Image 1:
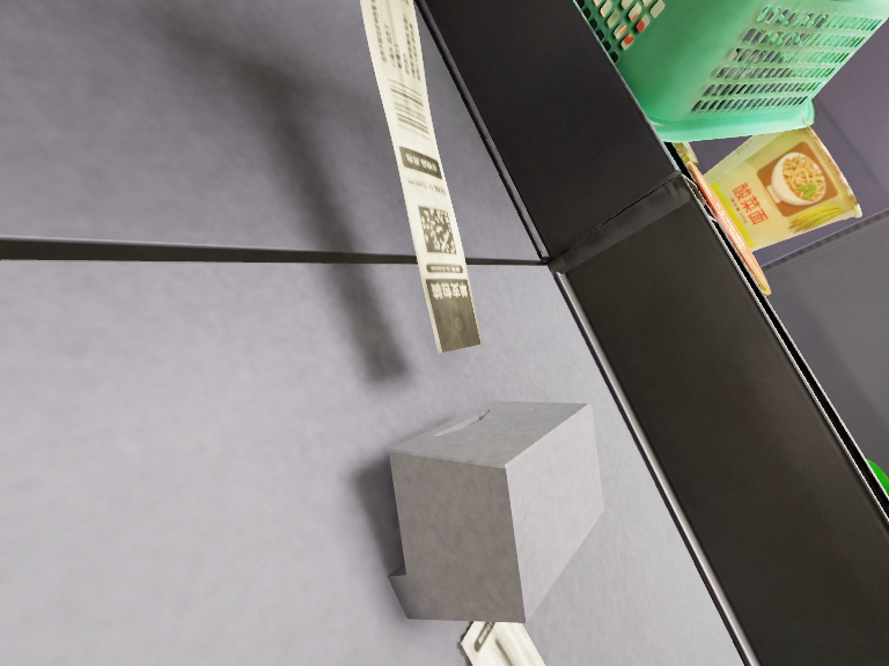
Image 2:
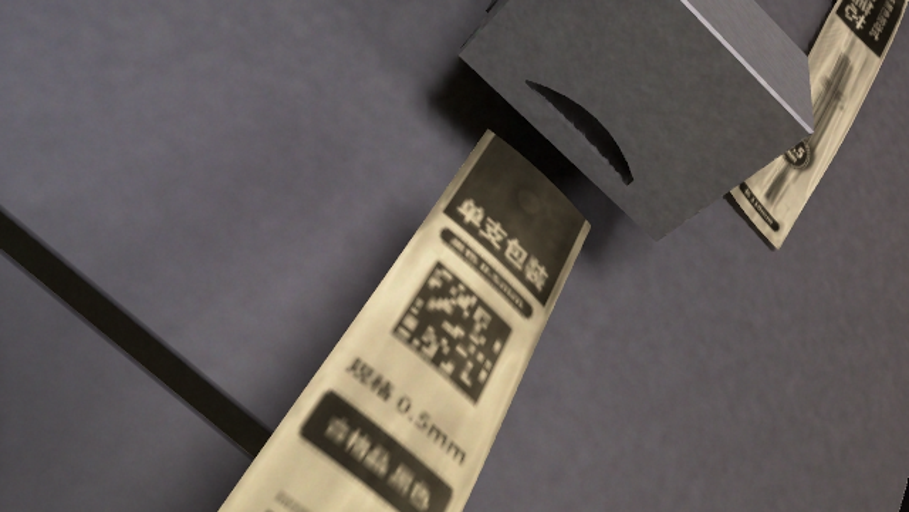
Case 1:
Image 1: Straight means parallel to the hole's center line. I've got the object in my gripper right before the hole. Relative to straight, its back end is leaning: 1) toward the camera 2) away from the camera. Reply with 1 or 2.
2
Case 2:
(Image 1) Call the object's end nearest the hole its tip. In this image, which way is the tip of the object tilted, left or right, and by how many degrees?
Right, 4 degrees
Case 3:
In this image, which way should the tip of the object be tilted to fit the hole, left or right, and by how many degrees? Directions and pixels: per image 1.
Left, 4 degrees
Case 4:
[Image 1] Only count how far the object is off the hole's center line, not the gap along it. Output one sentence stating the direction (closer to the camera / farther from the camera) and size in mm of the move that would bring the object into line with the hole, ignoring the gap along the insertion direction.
Move it 4.0 mm closer to the camera.
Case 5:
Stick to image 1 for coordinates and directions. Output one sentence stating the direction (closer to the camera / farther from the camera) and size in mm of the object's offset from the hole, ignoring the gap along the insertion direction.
The object is 4.0 mm farther from the camera.
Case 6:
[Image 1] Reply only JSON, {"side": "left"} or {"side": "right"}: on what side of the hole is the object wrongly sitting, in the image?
{"side": "right"}
